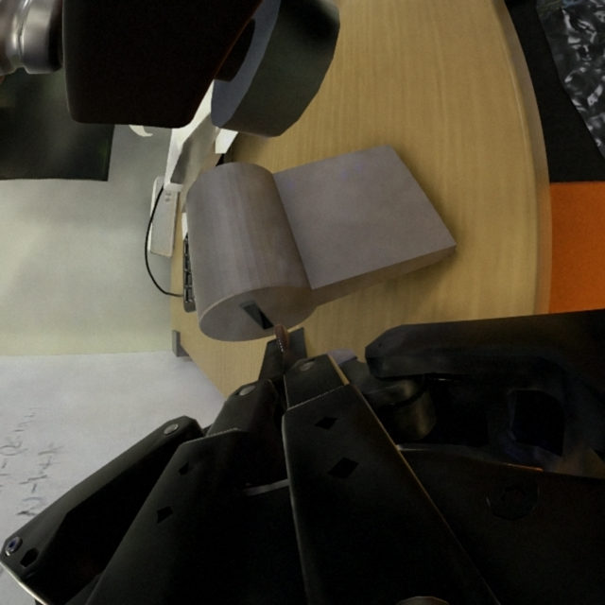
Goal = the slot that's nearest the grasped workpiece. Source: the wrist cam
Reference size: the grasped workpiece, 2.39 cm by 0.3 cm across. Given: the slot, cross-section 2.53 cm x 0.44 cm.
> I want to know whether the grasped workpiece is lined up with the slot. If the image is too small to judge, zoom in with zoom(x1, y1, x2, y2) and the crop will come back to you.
zoom(220, 260, 320, 360)
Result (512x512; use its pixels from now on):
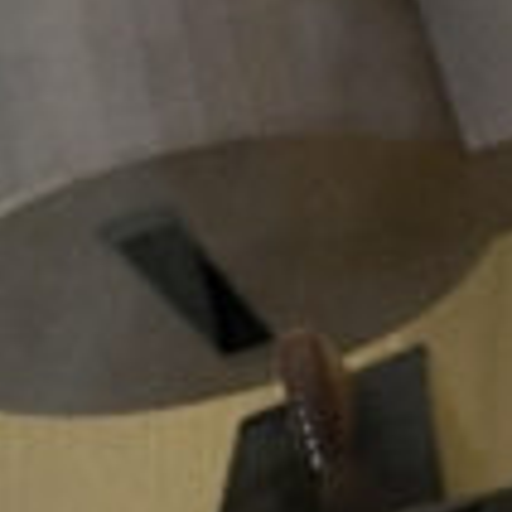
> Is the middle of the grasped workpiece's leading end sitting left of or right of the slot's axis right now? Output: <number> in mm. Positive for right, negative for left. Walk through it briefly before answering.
Leading end at x=327, y=371, slot at x=202, y=296
Gap along the axis ≈ 9.1 mm
Pushed straight in, it lands at x=295, y=252
Its miss has a component of 100.5 px right
Scale that way ≈ 14.19 px/mm
Offset = 100.5 / 14.19 = 7.1 mm
Answer: 7.1
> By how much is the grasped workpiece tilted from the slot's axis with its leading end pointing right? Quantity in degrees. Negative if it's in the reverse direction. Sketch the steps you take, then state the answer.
Leading end at x=327, y=371
10 mm back along its center line: x=367, y=509
If it were straight, that would be at x=366, y=509
The difference has a component of 0.8 px right
At about 15.33 px/mm, that's 0.8 / 15.33 = 0.1 mm
Its back end leans asin(0.1 / 10) = 1° that way, so its leading end points left
Answer: -1
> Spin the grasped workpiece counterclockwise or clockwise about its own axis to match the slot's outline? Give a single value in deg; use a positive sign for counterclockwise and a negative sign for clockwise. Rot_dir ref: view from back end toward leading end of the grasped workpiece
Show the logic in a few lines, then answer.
Across its leading end, its midline runs from x=306, y=378 to x=348, y=364
Matched to the slot, that would run from x=306, y=378 to x=348, y=364
So it's rolled about 0°
Answer: 0
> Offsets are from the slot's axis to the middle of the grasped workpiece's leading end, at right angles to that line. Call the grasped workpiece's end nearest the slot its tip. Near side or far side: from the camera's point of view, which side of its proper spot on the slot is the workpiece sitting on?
Near side
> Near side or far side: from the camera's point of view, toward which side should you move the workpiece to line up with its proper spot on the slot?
Far side
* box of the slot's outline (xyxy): [113, 220, 276, 357]
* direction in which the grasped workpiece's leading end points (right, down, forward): [-0.28, -0.87, 0.42]
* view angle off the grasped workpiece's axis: 70°
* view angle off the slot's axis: 67°
